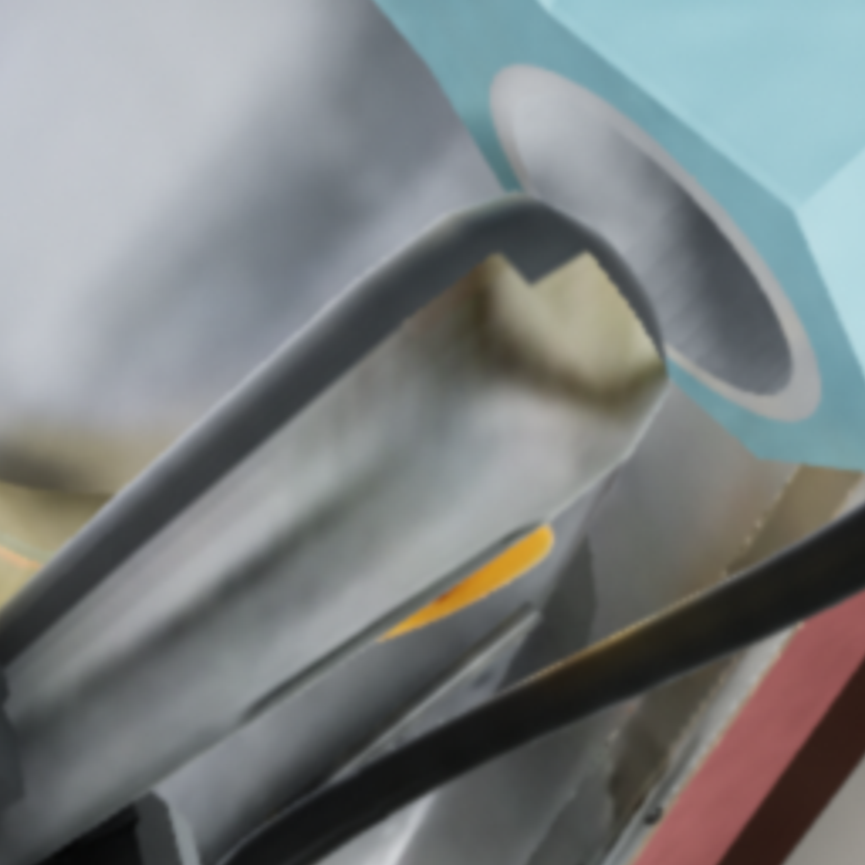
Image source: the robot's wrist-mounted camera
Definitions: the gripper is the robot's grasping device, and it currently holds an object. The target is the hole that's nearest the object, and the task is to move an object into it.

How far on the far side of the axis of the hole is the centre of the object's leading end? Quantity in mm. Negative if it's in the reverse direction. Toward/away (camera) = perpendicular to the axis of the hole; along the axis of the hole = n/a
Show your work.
Leading end at (624, 265), hole at (646, 251)
Gap along the axis ≈ 1.2 mm
Pushed straight in, it lands at (634, 256)
Its miss has a component of 12.7 px away from the camera
Scale that way ≈ 3.44 px/mm
Offset = 12.7 / 3.44 = 3.7 mm
So: +3.7

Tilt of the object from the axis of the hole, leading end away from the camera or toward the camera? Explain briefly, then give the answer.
If it were straight, the object would be seen about 74° from end-on
It's seen about 78° from end-on
Its back end leans 78 - 74 = 4° away from the camera, so its leading end points toward the camera
So: toward

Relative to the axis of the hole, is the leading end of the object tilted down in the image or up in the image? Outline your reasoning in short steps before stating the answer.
Leading end at (624, 265)
50 mm back along its center line: (196, 603)
If it were straight, that would be at (218, 638)
The difference has a component of 41.5 px up in the image
At about 10.69 px/mm, that's 41.5 / 10.69 = 3.9 mm
Its back end leans asin(3.9 / 50) = 4° that way, so its leading end points down in the image
So: down
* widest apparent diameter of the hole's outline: 390 px
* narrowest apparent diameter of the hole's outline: 123 px
